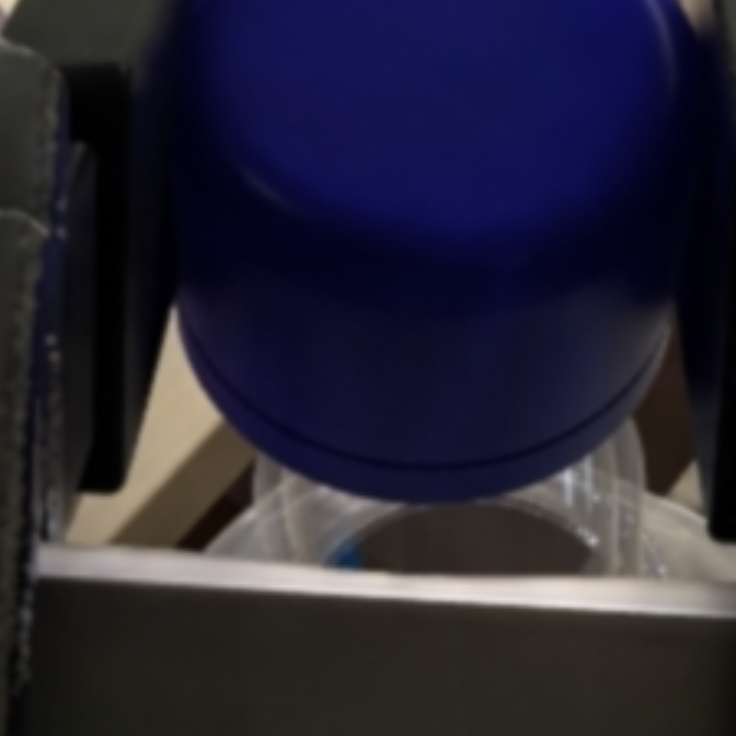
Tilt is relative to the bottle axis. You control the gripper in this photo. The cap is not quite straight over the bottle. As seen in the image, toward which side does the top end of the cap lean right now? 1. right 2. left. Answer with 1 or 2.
1

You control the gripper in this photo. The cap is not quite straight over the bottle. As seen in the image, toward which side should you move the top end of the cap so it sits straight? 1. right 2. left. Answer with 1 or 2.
2

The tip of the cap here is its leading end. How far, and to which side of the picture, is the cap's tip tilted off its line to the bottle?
6° to the left

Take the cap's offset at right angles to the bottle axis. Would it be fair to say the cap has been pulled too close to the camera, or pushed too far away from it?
pushed
